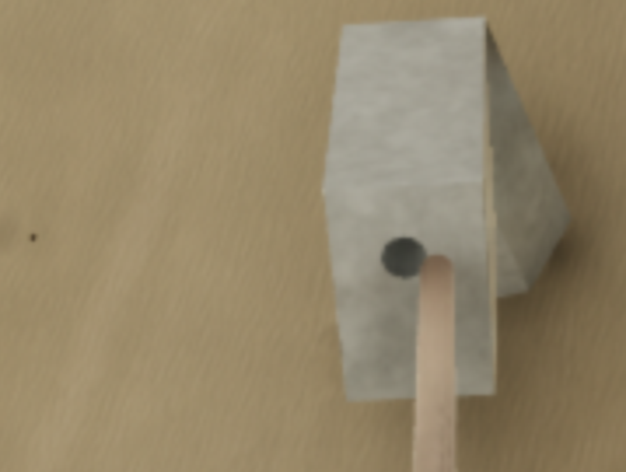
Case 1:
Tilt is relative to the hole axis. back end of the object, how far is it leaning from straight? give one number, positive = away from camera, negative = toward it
+8°
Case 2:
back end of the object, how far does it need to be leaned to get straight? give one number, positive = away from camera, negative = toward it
-8°
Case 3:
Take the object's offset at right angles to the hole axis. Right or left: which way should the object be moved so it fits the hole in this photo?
left
